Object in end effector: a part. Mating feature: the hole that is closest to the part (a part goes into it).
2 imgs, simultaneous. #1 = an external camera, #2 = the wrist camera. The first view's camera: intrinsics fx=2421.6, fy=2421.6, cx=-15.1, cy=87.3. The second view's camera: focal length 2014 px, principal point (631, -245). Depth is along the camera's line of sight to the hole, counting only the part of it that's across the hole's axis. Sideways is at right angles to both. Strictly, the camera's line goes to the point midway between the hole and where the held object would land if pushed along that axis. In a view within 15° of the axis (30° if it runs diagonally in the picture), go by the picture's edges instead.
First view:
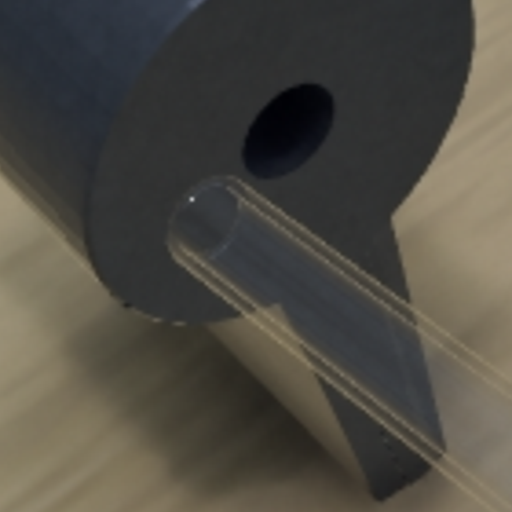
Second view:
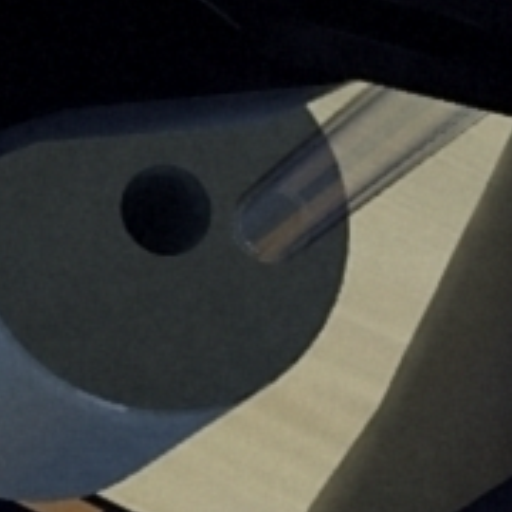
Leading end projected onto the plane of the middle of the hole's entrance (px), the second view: (263, 229)
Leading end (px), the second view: (271, 222)
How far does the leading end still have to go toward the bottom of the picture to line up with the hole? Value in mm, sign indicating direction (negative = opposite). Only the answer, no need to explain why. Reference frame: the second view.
-0.1
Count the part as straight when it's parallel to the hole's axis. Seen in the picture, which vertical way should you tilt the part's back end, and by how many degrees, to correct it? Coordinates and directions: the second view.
Up, 5°
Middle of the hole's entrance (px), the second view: (166, 209)
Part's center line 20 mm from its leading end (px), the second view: (326, 178)
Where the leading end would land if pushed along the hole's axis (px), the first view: (191, 204)
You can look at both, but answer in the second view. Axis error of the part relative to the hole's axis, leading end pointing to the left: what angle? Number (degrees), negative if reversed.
-4
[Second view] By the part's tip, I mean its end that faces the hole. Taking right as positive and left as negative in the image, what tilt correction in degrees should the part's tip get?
-4°
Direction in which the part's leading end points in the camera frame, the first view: [-0.55, -0.43, 0.72]
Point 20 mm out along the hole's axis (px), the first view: (423, 251)
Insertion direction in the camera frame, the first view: [-0.52, -0.53, 0.68]
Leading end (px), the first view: (205, 218)
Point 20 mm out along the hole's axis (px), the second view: (229, 151)
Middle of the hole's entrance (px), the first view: (288, 131)
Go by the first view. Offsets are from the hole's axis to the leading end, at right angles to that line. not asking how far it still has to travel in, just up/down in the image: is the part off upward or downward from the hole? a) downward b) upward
a
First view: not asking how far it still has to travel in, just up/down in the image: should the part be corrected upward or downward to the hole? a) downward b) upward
b
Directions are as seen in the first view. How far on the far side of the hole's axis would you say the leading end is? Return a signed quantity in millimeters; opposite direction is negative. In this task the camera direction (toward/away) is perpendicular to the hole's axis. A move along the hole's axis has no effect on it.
-3.3
